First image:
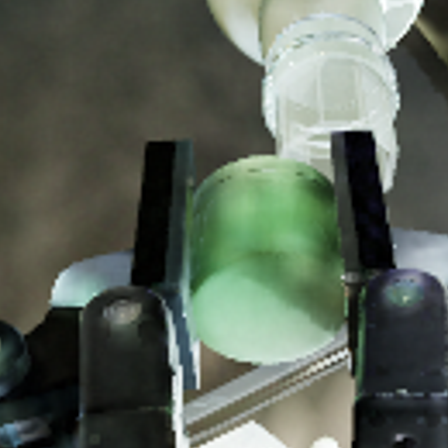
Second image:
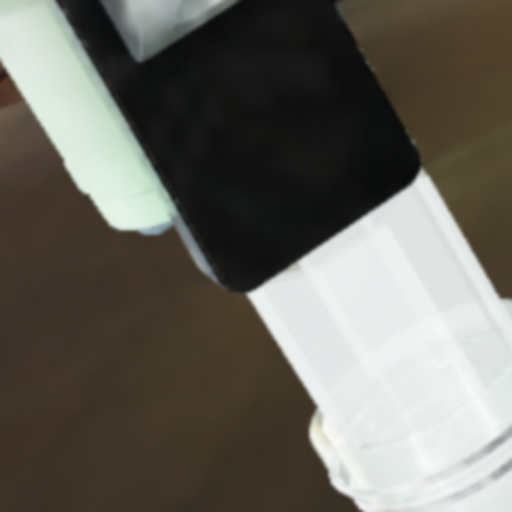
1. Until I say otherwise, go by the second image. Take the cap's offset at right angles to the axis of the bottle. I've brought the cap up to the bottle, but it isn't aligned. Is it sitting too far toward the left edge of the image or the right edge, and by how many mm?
The left edge, 5.0 mm
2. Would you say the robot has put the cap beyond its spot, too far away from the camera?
Yes
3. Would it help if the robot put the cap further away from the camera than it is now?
No
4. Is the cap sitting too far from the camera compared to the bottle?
Yes
